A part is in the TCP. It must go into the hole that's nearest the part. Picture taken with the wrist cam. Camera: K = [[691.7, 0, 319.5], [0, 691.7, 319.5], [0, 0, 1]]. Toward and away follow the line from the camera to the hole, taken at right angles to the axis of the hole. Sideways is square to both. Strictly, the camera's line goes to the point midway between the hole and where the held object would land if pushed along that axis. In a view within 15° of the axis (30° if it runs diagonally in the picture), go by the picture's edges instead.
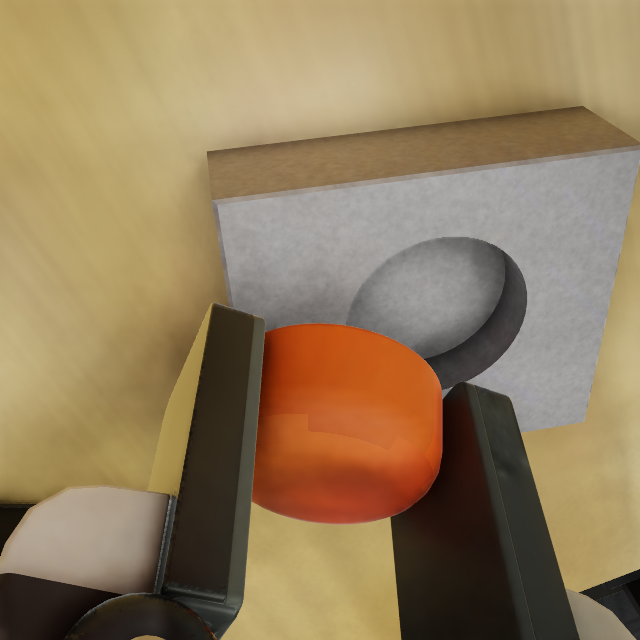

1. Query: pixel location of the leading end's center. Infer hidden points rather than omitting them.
(332, 388)
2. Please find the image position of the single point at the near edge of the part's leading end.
(287, 322)
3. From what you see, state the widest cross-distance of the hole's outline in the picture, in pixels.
190 px
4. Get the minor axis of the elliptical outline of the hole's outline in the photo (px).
145 px
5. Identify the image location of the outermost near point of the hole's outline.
(410, 246)
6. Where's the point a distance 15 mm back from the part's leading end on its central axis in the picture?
(320, 490)
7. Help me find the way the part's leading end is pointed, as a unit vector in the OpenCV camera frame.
[0.11, -0.77, 0.62]
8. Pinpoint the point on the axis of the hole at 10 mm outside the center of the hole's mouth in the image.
(457, 356)
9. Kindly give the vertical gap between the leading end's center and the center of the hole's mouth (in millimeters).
18.9 mm
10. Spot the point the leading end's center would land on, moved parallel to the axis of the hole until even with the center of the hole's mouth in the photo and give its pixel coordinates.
(310, 312)
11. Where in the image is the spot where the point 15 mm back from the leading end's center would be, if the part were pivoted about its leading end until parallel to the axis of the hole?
(355, 468)
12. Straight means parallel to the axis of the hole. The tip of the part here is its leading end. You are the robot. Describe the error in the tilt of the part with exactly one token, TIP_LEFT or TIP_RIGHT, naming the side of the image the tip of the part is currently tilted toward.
TIP_RIGHT
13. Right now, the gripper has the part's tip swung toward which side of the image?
Right
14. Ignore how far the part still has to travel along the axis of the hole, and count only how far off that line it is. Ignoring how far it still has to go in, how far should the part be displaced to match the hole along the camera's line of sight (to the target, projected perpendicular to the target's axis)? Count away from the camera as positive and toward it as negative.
+11.6 mm
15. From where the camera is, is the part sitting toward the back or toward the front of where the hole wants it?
front
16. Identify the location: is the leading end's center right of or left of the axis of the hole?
left
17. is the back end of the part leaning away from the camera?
yes
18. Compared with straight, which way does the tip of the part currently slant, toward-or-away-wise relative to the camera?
Toward the camera
